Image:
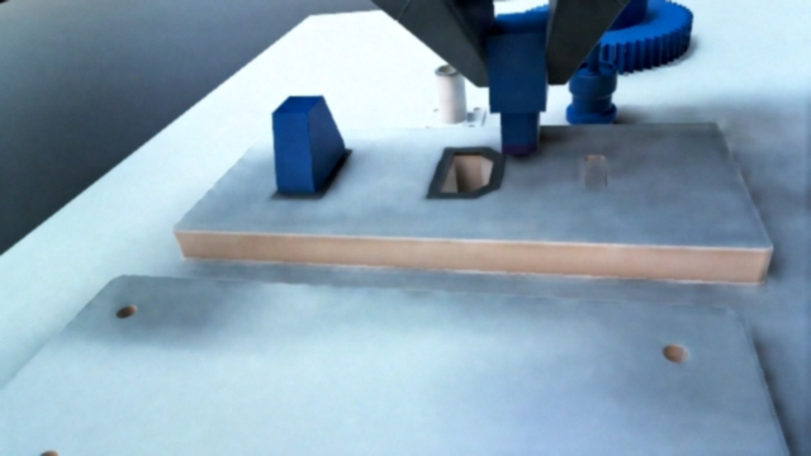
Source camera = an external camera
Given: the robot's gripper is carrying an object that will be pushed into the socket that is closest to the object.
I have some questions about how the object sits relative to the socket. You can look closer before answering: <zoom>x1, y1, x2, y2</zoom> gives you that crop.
<zoom>350, 0, 650, 300</zoom>
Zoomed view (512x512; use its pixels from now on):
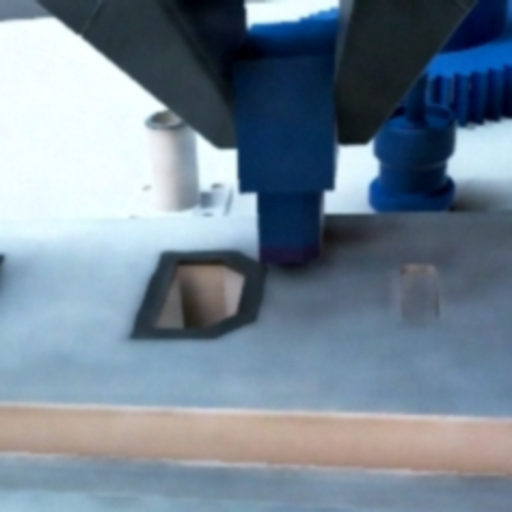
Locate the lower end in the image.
(293, 238)
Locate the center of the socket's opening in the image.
(203, 292)
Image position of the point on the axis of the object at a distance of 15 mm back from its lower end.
(291, 131)
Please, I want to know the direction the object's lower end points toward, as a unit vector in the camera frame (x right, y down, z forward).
[0.12, 0.86, 0.50]
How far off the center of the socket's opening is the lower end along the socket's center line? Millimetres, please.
1 mm
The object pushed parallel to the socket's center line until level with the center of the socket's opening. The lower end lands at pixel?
(293, 247)
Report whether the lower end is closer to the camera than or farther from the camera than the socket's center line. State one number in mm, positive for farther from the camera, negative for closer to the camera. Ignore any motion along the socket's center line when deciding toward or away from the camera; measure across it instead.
11
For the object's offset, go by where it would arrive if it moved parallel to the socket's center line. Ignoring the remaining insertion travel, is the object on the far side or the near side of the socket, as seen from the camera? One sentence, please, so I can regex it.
It is on the far side.
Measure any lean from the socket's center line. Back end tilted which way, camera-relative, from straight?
Away from the camera.
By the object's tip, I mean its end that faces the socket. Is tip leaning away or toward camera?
toward
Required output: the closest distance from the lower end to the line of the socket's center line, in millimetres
17
